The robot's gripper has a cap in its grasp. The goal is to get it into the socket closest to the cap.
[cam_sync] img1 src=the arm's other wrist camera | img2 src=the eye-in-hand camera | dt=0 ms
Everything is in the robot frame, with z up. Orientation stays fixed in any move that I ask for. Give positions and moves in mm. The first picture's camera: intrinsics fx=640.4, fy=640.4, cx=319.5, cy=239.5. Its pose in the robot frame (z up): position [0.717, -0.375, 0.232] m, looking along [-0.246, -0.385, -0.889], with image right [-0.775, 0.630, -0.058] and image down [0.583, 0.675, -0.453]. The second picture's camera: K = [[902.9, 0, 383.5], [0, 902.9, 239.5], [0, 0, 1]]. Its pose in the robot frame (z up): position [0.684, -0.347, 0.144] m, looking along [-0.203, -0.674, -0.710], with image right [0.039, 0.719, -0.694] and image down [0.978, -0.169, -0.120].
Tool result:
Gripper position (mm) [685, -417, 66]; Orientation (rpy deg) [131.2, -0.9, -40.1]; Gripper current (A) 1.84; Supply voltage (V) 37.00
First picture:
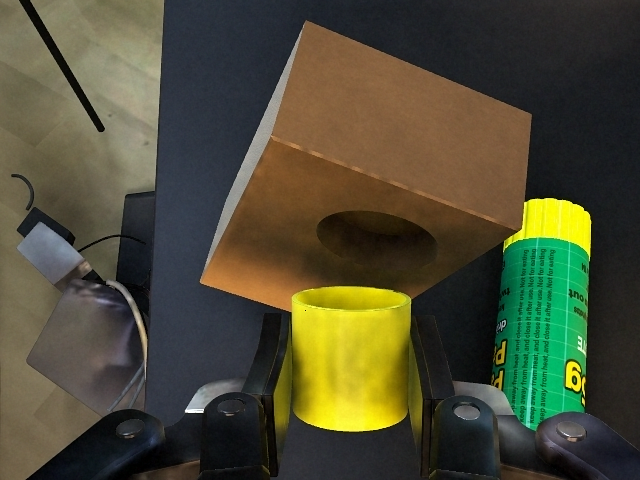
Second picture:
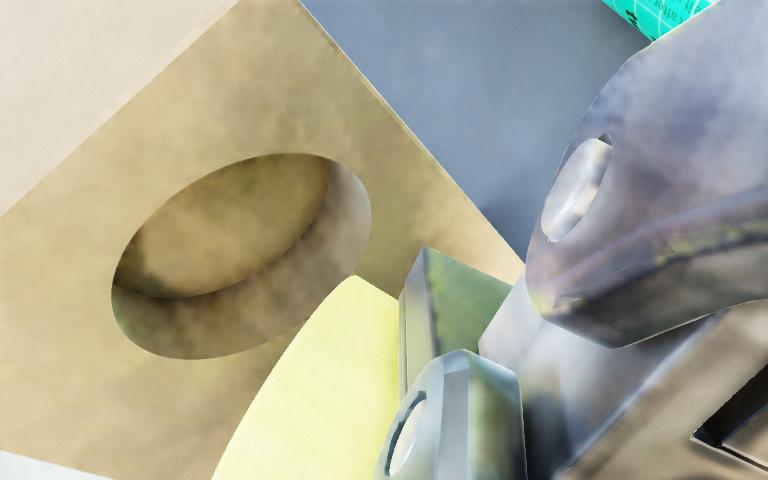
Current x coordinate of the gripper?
685

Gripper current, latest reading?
1.84 A

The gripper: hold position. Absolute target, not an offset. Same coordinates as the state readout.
[685, -417, 66]

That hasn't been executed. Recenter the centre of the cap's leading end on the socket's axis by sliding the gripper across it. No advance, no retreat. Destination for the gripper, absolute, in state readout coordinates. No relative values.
[683, -414, 64]
